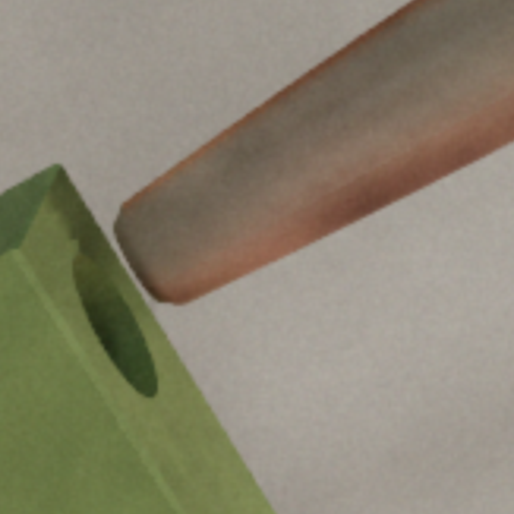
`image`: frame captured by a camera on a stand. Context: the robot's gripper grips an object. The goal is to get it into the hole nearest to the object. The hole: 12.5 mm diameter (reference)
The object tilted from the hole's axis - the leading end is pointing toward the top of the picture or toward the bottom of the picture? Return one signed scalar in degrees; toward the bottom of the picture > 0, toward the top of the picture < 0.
2.3
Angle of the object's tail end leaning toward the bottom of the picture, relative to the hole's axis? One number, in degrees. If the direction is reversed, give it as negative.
-2.3
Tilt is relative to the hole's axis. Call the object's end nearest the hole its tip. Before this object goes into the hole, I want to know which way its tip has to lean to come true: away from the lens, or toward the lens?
Away from the lens
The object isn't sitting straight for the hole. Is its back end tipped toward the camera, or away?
Away
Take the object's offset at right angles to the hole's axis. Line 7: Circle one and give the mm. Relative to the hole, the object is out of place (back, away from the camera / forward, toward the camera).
Back, away from the camera, 3 mm
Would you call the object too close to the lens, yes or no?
No
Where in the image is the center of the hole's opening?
(115, 325)
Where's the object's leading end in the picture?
(137, 263)
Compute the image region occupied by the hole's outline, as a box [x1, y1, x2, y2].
[72, 254, 157, 397]
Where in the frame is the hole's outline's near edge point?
(97, 336)
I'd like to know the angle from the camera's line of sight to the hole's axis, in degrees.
75.0°
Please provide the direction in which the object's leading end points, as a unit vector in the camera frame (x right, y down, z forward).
[-0.86, 0.49, 0.16]
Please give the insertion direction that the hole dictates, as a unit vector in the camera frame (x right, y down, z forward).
[-0.87, 0.44, 0.22]
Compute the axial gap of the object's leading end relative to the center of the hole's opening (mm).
3 mm
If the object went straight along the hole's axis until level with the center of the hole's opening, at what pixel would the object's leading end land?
(104, 281)
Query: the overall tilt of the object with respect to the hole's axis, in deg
4.2°
